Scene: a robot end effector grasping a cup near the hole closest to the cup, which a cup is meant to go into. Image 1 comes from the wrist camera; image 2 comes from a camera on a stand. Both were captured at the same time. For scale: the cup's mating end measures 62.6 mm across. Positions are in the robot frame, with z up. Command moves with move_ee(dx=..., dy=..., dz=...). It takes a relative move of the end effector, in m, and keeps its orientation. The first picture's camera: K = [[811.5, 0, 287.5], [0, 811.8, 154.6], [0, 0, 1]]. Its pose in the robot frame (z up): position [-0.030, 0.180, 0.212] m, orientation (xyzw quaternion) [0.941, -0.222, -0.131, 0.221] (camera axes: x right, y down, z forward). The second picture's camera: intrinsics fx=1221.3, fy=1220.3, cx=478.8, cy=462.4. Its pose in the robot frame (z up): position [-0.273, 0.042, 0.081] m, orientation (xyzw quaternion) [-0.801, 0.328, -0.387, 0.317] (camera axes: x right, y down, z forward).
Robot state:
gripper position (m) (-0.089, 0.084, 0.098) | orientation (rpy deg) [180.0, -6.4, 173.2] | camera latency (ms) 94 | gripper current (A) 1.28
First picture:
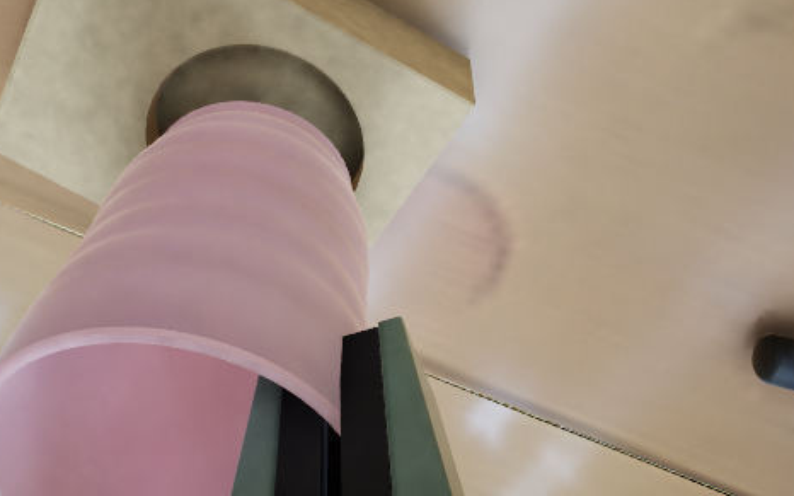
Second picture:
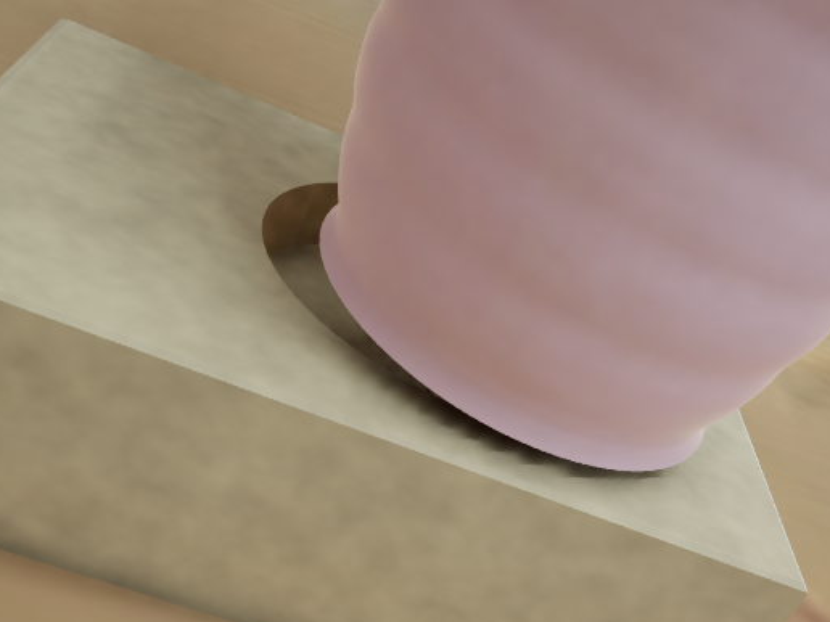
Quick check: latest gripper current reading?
1.28 A

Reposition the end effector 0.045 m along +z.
move_ee(dx=0.000, dy=0.000, dz=0.045)
